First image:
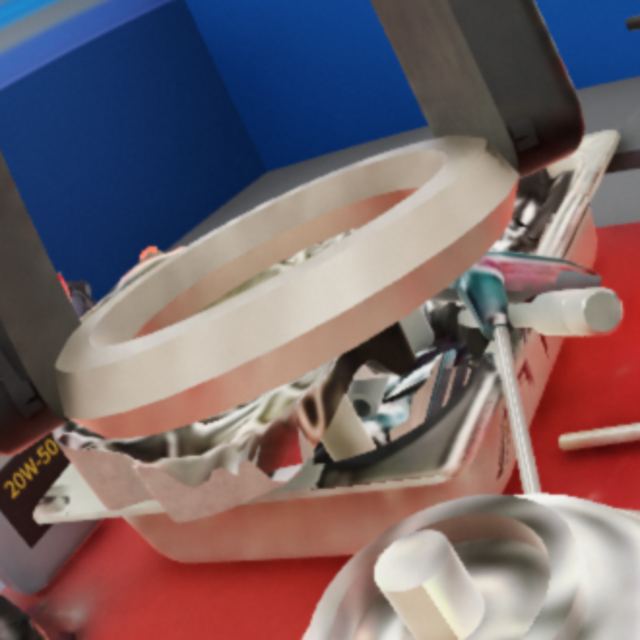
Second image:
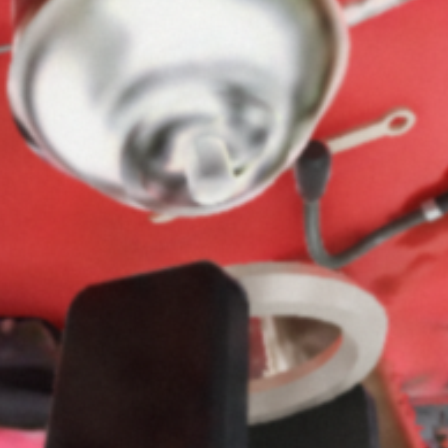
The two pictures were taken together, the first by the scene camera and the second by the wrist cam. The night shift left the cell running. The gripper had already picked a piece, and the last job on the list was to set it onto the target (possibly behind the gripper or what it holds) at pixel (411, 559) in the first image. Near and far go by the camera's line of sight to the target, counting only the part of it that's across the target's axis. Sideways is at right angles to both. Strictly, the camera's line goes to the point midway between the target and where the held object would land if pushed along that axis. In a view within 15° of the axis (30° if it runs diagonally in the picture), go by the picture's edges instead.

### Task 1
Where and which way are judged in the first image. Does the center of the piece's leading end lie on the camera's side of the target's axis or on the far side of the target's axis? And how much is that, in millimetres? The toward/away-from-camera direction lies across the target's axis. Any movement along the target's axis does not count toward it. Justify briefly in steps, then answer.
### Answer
The first image: leading end at (292, 297), target at (411, 559)
The second image: leading end at (238, 335), target at (213, 189)
Let g be the gap along the axis, d the offset away from the first image's camera, and s the offset to the right in the first image
s ≈ 2.7 mm
In the first image it looks 22.8 mm out along the axis: 0.8 g + 0.6 d - 0.01 s = 22.8
In the second image it looks -2.0 mm across the axis (right is positive): -0.93 d - 0.36 s = -2.0
Solving: g = 27.7 mm, d = 1.1 mm
Answer: far side, 1.1 mm

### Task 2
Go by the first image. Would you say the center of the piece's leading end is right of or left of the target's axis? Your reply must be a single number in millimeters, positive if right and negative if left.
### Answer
2.7

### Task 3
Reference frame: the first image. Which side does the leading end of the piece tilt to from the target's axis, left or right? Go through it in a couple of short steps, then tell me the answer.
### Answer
Leading end at (292, 297)
10 mm back along its center line: (238, 187)
If it were straight, that would be at (235, 190)
The difference has a component of 4.0 px right
At about 12.92 px/mm, that's 4.0 / 12.92 = 0.3 mm
Its tail end leans asin(0.3 / 10) = 2° that way, so its leading end points left
Answer: left

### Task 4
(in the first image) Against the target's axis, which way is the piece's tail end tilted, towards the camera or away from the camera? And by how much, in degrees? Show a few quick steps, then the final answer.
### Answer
Leading end at (292, 297)
10 mm back along its center line: (238, 187)
If it were straight, that would be at (235, 190)
The difference has a component of 1.7 px away from the camera
At about 2.18 px/mm, that's 1.7 / 2.18 = 0.8 mm
Its tail end leans asin(0.8 / 10) = 5° that way, so its leading end points towards the camera
Answer: away, 5°

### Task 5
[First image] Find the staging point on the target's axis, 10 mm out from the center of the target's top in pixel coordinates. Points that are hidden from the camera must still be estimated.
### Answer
(362, 482)

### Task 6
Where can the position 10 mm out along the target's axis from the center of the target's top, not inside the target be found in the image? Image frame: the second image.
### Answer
(226, 237)

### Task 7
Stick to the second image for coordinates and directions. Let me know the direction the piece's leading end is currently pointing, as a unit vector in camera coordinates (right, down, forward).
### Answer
[-0.14, -0.71, 0.69]

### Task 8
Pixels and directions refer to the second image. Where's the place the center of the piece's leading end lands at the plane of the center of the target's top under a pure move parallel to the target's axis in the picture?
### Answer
(200, 185)

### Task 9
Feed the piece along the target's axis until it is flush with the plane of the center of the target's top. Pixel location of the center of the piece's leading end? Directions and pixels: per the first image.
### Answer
(431, 539)
